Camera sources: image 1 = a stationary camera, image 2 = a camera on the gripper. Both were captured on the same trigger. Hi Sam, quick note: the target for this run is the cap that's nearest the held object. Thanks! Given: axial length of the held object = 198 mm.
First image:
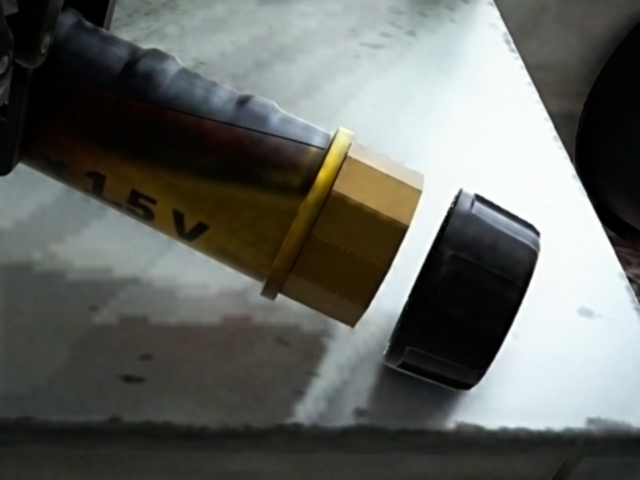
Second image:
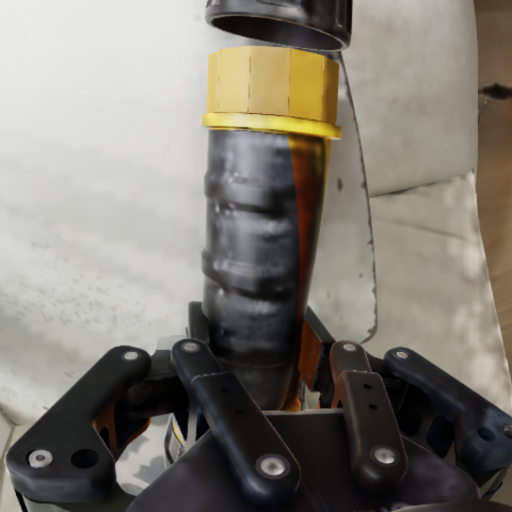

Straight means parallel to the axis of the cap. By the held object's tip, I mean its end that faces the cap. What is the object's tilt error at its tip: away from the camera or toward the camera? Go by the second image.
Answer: The tip is off by 5° away from the camera.
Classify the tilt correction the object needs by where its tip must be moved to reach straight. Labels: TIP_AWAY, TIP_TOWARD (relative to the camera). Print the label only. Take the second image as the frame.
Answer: TIP_TOWARD
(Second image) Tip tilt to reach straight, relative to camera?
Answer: 5° toward the camera.
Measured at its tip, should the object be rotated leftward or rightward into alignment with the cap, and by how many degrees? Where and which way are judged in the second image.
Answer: Rightward, 7°
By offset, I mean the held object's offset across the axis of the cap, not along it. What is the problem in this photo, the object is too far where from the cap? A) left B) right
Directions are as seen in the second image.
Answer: B
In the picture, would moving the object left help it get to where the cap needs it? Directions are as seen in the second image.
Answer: Yes
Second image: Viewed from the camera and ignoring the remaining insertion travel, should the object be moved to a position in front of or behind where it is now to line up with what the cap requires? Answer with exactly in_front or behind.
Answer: behind
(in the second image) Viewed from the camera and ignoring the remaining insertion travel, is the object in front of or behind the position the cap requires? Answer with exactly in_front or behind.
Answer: in_front
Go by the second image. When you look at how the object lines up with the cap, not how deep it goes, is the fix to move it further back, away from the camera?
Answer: Yes
